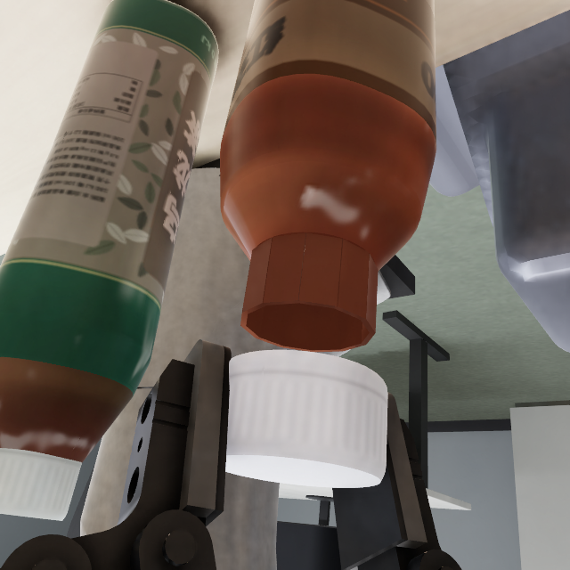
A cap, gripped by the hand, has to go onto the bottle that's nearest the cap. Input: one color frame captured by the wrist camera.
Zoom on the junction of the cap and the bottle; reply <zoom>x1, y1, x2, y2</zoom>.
<zoom>170, 210, 470, 510</zoom>
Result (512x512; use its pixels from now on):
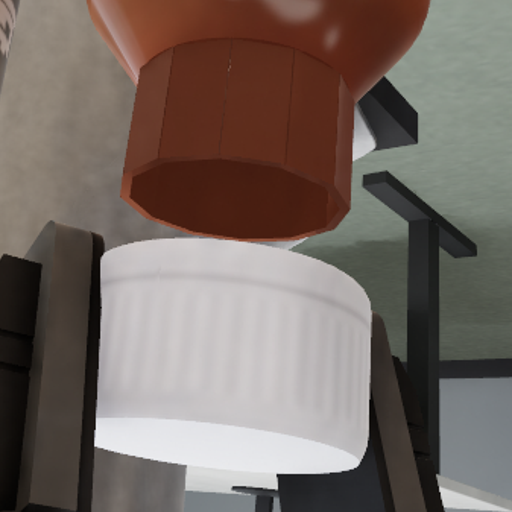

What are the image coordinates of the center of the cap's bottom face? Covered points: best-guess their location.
(225, 287)

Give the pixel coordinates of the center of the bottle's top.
(232, 203)

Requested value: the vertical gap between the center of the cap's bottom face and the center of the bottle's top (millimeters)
13 mm

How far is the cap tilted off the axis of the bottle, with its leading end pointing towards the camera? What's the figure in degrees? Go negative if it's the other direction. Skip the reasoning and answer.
-2

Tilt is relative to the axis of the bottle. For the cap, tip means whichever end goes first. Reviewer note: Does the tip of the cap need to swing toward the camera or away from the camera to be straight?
The tip needs to swing 2° toward the camera.

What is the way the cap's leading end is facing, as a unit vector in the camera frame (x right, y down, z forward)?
[0.11, -0.88, 0.46]

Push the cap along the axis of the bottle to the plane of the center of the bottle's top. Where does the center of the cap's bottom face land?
(235, 199)

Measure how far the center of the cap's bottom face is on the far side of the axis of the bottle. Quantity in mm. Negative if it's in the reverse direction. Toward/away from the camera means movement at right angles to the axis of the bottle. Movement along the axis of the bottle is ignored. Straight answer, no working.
-2

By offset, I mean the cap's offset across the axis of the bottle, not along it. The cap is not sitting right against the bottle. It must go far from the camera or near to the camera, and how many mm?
Far from the camera, by 2 mm.
